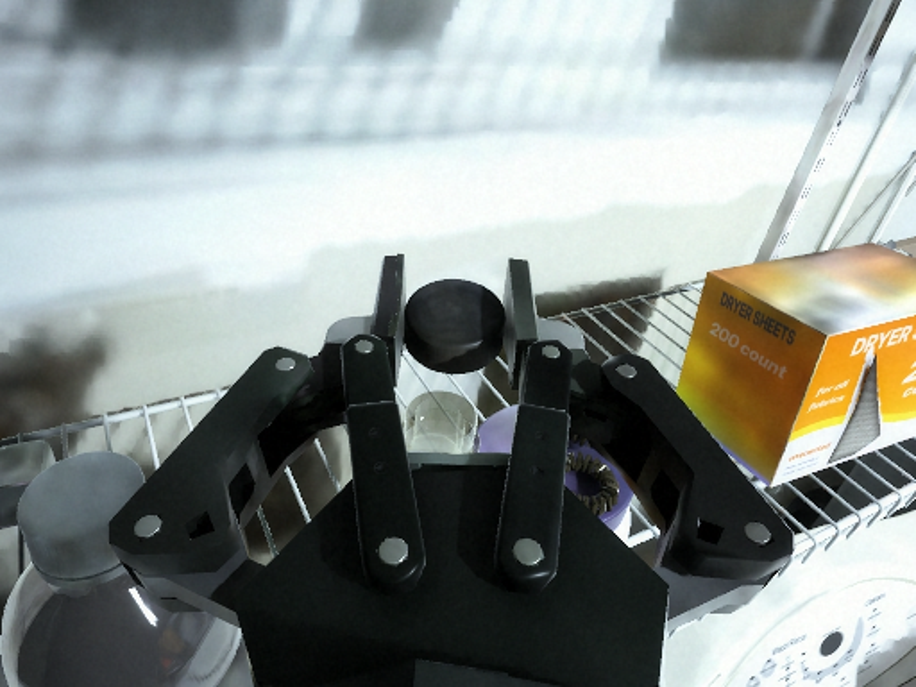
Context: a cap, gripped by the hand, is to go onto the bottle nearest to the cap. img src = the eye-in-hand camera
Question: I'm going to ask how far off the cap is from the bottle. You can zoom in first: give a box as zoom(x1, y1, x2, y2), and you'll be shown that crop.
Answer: zoom(350, 310, 560, 520)
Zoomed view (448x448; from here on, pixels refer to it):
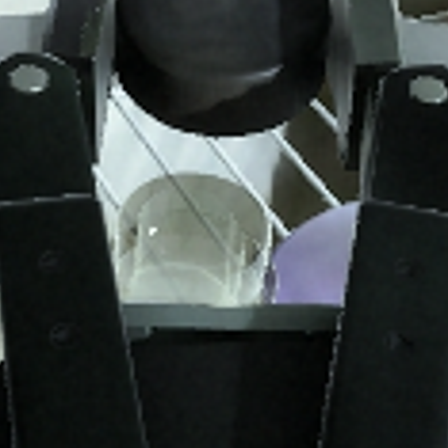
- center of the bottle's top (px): (196, 218)
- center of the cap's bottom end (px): (220, 59)
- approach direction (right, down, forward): [-0.12, 0.80, 0.59]
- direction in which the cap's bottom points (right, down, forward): [-0.04, 0.69, 0.72]
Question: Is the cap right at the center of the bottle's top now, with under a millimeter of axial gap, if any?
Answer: no
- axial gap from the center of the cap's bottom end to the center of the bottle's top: 33.2 mm
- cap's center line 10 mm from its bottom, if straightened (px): (228, 1)
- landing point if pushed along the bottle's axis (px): (196, 227)
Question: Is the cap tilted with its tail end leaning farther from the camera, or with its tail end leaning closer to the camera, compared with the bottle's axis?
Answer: closer
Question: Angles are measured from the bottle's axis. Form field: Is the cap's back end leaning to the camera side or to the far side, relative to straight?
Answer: The back end leans 10° to the camera side.
